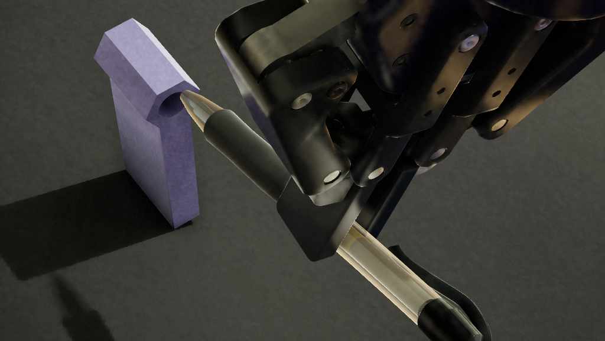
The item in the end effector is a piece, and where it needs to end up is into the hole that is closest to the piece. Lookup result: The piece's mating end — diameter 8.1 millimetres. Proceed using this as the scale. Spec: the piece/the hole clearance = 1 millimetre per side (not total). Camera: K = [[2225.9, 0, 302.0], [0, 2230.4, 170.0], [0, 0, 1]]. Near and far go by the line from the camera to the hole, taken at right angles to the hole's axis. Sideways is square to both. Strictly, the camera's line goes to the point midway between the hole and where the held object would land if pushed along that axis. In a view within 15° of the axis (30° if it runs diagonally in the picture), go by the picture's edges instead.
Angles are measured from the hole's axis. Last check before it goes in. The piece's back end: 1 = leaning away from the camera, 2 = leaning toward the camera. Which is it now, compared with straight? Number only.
2

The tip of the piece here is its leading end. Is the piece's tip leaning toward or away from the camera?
It's leaning away from the camera.

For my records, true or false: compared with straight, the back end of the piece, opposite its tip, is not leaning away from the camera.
True

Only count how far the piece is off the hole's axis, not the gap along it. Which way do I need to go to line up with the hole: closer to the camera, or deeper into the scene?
Deeper into the scene.

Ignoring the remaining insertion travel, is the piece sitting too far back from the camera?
No.

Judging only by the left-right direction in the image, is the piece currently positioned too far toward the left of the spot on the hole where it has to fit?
No

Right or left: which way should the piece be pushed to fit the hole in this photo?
It should be pushed to the left.

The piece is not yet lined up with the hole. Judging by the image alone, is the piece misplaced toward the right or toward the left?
Toward the right

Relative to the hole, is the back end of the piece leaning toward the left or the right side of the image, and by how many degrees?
Toward the right side, 6 degrees
